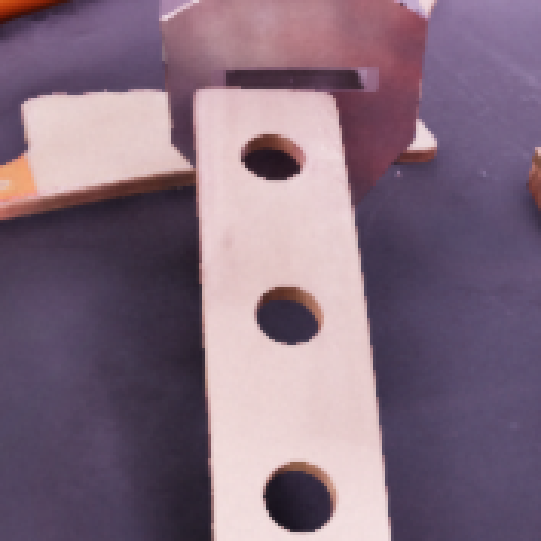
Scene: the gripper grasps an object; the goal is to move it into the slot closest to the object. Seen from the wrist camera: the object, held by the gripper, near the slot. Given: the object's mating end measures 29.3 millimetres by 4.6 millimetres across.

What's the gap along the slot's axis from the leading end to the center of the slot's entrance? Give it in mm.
6.0 mm
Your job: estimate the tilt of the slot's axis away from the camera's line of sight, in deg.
26 deg
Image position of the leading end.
(263, 95)
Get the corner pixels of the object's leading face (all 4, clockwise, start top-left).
(195, 86), (332, 91), (329, 105), (194, 101)
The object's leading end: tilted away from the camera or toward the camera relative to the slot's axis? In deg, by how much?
toward, 19 deg
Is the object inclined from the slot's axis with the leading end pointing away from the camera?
no
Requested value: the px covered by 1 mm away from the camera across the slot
3.9
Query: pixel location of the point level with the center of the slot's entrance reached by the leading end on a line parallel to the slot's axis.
(261, 83)
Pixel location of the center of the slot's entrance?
(295, 79)
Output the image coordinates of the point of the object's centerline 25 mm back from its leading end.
(272, 182)
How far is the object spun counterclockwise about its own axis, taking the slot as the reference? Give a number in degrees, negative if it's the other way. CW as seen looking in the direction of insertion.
-5
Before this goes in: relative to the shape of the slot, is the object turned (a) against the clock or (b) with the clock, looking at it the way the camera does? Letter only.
b
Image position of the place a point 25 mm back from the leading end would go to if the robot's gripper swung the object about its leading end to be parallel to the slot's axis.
(273, 150)
